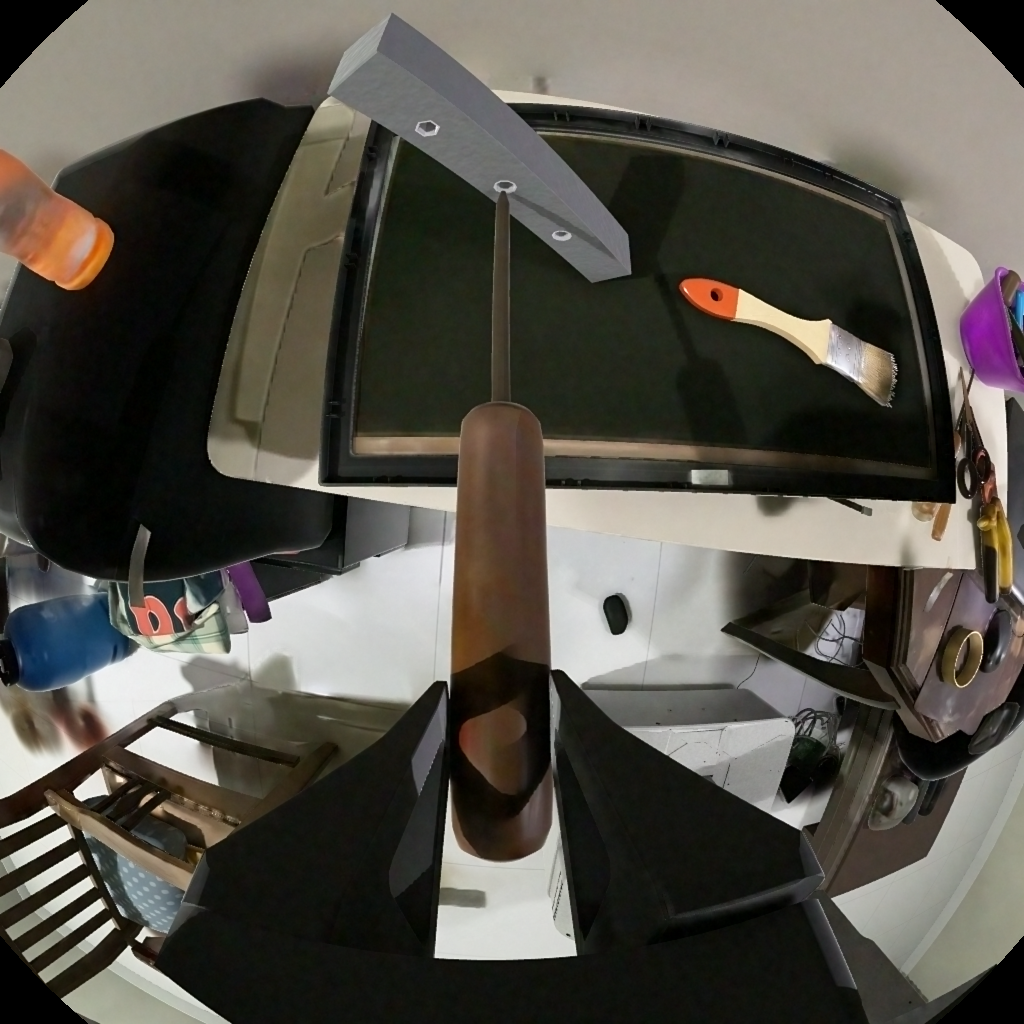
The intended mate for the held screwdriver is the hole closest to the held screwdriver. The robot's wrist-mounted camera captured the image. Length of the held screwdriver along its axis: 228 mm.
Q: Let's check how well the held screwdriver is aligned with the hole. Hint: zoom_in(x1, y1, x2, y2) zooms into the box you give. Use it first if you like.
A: zoom_in(470, 160, 570, 260)
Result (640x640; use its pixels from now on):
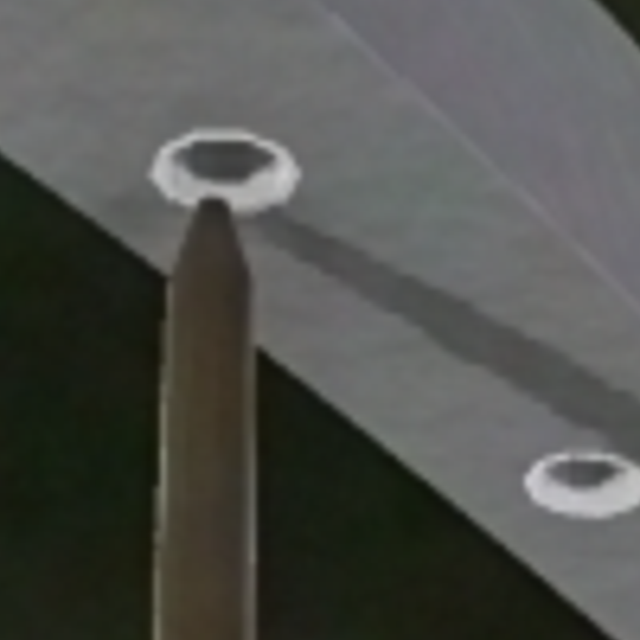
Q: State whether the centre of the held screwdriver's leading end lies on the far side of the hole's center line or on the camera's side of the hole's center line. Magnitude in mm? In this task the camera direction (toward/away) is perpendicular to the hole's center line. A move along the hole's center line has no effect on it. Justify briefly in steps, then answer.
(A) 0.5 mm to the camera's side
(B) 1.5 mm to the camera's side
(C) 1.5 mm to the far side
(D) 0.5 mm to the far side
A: Leading end at [212, 209], hole at [225, 173]
Gap along the axis ≈ 2.0 mm
Pushed straight in, it lands at [213, 187]
Its miss has a component of 14.3 px away from the camera
Scale that way ≈ 9.28 px/mm
Offset = 14.3 / 9.28 = 1.5 mm
=> C
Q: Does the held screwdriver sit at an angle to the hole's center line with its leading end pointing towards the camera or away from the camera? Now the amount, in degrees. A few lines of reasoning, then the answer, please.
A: Leading end at [212, 209]
30 mm back along its center line: [208, 490]
If it were straight, that would be at [197, 574]
The difference has a component of 69.4 px towards the camera
At about 8.82 px/mm, that's 69.4 / 8.82 = 7.9 mm
Its tail end leans asin(7.9 / 30) = 15° that way, so its leading end points away from the camera
=> Away, 15°
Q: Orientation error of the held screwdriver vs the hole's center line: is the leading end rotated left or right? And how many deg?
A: Left, 1°
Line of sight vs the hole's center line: 50°
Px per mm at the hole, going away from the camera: 9.3
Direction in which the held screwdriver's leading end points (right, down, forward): [0.00, -0.97, 0.26]
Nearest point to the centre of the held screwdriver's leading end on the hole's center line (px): [224, 195]
